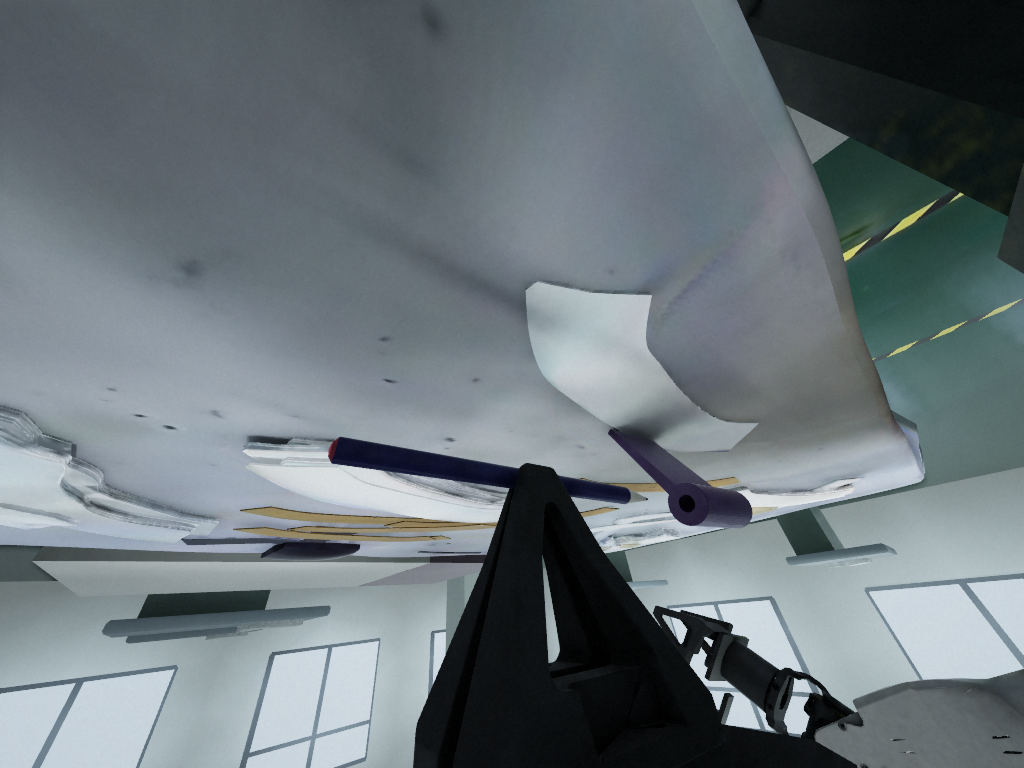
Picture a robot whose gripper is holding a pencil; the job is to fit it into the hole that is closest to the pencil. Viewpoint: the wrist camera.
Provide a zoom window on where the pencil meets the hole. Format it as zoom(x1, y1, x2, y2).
zoom(590, 450, 700, 560)
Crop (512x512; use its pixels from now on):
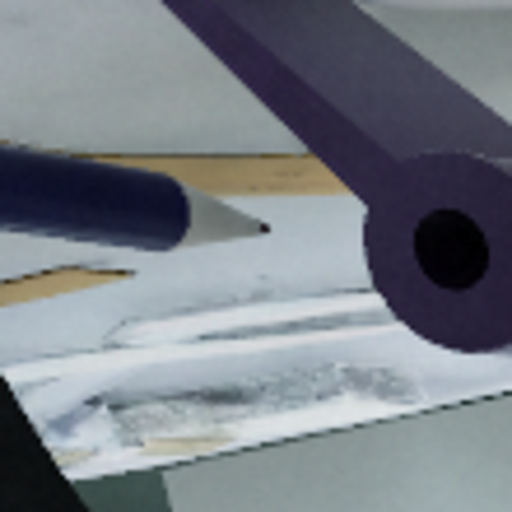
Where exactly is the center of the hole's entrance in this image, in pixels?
(450, 249)
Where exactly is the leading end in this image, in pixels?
(269, 229)
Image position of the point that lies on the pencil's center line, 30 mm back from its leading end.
(72, 198)
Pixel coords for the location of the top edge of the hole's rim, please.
(448, 208)
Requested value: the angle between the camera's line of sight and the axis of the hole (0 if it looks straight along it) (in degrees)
30.7°
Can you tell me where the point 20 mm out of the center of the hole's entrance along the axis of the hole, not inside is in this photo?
(341, 236)
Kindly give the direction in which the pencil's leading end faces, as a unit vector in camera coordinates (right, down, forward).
[0.84, 0.27, 0.48]
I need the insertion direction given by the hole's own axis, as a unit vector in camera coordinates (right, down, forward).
[0.84, 0.25, 0.48]
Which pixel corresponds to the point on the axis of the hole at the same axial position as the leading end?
(289, 230)
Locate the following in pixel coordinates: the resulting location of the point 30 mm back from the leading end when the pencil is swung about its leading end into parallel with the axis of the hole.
(69, 206)
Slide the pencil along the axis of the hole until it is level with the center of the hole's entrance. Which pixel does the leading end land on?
(430, 248)
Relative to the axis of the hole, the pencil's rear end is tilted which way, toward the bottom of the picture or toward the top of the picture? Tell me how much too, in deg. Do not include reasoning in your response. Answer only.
Up, 1.5°
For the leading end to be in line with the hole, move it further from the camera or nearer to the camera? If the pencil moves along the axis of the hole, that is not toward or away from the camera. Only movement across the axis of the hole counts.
Nearer
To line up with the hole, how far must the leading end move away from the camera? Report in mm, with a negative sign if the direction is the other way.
-2.3
